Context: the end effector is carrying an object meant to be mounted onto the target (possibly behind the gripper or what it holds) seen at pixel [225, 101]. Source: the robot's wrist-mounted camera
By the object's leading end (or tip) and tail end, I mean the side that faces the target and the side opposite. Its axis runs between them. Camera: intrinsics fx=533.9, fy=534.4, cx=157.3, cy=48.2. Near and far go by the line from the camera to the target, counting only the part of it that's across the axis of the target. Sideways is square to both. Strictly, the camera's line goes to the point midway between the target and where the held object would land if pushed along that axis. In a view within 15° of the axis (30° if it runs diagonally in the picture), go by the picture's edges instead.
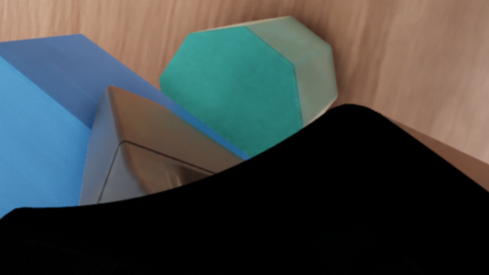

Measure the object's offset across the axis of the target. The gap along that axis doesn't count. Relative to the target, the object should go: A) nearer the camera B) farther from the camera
A
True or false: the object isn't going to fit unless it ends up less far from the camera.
True
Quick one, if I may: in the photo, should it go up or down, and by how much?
Up, 5 mm
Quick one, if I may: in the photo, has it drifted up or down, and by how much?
Down, 5 mm
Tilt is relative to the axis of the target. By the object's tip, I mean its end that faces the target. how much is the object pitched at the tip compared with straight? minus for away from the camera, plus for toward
-3°
